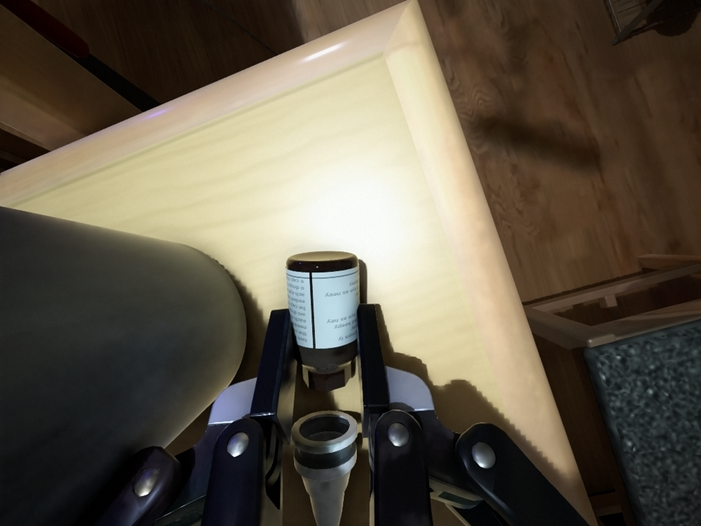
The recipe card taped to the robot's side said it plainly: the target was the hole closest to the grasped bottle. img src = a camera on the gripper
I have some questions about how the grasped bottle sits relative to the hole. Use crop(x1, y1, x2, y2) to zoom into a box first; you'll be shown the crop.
crop(210, 200, 520, 510)
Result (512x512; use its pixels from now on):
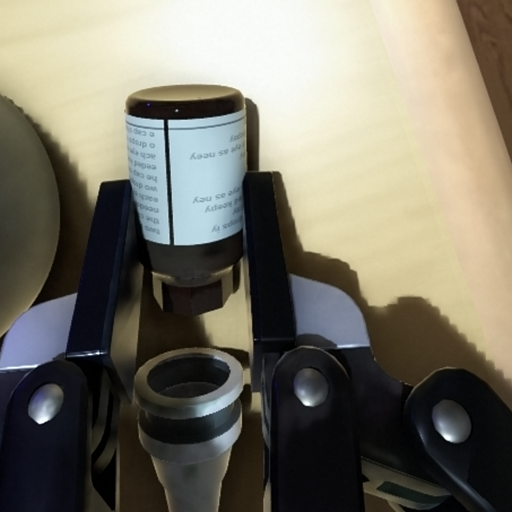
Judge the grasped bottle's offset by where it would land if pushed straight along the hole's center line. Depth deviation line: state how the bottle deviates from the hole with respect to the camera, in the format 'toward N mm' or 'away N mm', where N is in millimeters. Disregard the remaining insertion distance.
away 2.7 mm
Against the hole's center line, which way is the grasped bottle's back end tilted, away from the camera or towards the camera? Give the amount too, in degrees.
Towards, 11 deg
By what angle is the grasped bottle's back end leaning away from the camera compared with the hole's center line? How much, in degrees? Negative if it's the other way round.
-11
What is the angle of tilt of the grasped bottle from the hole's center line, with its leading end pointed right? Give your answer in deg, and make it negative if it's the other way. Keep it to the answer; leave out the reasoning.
0
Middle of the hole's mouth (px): (188, 373)
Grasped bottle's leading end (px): (193, 292)
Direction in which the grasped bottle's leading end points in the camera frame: [0.03, 0.98, 0.18]
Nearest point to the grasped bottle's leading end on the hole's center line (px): (185, 297)
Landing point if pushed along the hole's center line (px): (196, 366)
